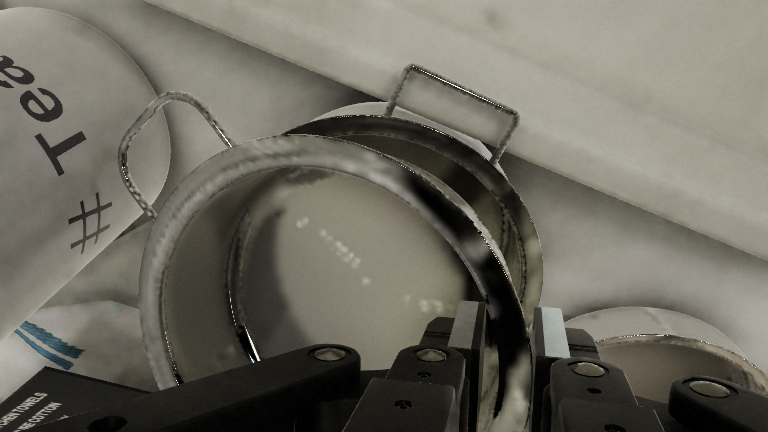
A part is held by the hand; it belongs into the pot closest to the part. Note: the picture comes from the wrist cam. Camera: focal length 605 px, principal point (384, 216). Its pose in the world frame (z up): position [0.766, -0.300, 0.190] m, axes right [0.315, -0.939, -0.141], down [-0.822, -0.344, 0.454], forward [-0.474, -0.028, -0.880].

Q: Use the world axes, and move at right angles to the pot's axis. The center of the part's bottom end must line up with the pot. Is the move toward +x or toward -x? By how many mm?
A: -x, 1 mm

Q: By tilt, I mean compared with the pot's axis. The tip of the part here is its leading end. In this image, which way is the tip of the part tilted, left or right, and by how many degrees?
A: Right, 15 degrees

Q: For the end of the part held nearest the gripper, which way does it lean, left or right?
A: left

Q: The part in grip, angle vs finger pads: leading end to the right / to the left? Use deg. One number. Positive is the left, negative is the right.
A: -8

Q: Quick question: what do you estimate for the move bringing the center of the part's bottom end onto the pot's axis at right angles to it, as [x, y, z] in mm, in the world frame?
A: [-1.0, -0.6, 0.0]

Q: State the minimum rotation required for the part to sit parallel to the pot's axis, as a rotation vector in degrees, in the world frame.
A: [16, -7, 0]

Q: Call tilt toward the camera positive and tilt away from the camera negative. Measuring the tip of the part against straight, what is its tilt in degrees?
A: -8°

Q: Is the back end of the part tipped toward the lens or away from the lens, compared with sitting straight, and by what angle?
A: Toward the lens, 8°

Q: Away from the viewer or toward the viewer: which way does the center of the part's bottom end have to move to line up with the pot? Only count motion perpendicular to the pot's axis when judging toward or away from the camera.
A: Away

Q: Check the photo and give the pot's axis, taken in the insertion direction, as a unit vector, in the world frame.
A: [0.00, 0.00, -1.00]

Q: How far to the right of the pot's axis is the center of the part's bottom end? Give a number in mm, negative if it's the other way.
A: -1

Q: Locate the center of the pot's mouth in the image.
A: (371, 275)

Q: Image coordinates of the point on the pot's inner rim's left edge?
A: (228, 233)

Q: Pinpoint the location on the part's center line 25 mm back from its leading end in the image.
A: (323, 339)

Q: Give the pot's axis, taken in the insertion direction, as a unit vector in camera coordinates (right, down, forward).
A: [0.14, -0.45, 0.88]

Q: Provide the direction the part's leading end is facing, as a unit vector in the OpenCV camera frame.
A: [0.35, -0.24, 0.91]

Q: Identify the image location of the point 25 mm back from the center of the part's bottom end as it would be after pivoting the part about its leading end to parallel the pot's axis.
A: (344, 361)

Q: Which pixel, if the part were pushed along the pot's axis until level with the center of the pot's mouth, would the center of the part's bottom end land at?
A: (371, 272)
